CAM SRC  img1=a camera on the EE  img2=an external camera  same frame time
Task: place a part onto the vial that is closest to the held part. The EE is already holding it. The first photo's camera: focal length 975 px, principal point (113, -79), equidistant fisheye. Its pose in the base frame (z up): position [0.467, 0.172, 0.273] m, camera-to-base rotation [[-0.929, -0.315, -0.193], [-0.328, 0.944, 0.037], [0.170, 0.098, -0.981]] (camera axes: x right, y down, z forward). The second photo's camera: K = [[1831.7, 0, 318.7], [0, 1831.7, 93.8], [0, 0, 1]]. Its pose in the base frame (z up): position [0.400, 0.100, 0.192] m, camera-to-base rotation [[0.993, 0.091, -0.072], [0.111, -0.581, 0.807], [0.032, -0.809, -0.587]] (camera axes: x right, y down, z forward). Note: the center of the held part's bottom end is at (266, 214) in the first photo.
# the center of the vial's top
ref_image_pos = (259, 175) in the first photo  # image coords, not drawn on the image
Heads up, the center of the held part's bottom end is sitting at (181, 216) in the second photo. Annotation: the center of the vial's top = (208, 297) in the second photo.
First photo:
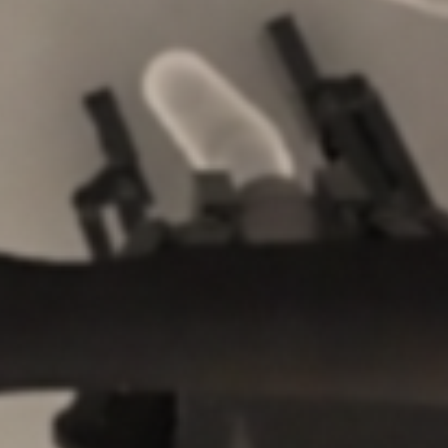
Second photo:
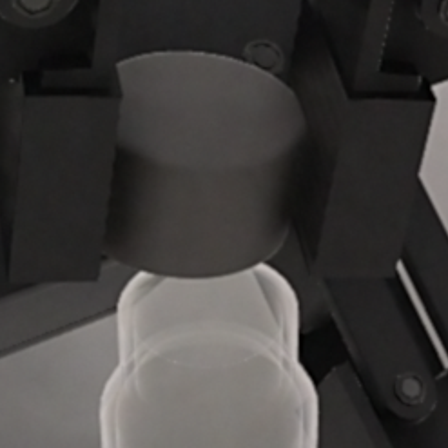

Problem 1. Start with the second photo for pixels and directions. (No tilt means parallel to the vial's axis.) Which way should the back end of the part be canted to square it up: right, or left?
It should be canted left.
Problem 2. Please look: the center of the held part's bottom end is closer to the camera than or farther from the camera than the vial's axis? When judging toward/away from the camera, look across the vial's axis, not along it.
farther
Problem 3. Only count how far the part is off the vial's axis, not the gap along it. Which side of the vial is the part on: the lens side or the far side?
the far side
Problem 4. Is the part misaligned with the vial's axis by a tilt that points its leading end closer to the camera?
yes
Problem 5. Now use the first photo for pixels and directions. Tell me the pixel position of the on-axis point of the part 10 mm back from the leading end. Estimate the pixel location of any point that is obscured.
(275, 234)
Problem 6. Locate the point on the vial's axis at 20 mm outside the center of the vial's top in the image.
(290, 209)
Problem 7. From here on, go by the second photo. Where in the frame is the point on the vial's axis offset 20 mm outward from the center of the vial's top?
(207, 120)
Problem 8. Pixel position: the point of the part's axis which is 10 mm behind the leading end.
(193, 125)
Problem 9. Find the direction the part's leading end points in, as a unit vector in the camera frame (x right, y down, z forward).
[-0.15, 0.85, 0.51]
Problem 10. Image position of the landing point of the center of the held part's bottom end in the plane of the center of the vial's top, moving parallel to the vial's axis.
(181, 240)
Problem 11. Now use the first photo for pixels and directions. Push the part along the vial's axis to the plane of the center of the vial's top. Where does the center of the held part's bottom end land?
(262, 209)
